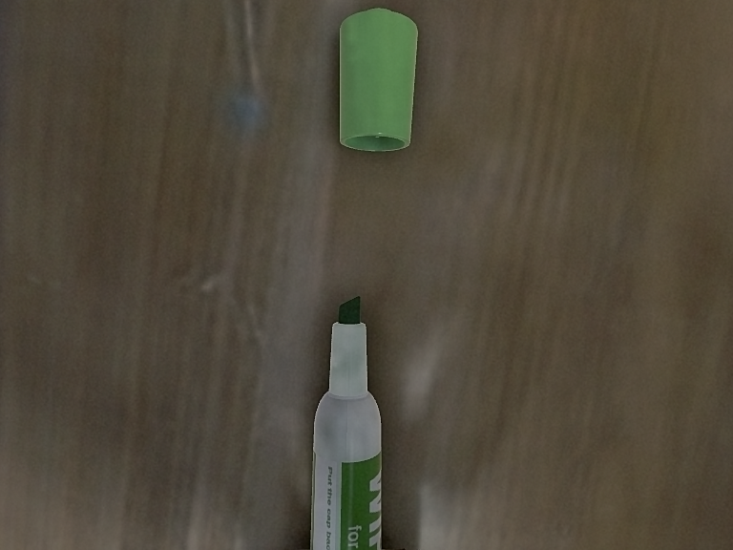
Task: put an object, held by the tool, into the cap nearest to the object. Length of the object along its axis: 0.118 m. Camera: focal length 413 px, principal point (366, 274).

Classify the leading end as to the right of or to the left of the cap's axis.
Left

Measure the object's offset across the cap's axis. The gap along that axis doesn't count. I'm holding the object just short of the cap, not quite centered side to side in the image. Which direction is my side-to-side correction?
Rightward.

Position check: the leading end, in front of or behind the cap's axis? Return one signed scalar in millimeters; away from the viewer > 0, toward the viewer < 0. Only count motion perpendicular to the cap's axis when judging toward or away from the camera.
4.5

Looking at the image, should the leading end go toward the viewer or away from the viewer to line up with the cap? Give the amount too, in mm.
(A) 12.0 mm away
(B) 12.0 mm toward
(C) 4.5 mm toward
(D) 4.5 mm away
C

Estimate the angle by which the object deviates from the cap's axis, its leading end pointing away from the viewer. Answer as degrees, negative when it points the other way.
3.8

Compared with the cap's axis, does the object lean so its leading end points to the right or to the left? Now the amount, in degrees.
0.9° left
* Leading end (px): (353, 295)
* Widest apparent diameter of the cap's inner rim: 60 px
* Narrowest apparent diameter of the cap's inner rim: 15 px
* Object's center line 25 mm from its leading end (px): (351, 400)
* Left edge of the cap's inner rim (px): (344, 142)
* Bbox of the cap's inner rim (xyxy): [344, 135, 405, 150]
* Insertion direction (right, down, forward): [0.03, -1.00, -0.08]
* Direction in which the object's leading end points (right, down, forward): [0.02, -1.00, -0.01]

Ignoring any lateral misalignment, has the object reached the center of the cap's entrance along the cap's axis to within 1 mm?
No
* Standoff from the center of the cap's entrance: 34.8 mm
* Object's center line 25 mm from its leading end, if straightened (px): (350, 397)
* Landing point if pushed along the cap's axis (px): (357, 147)
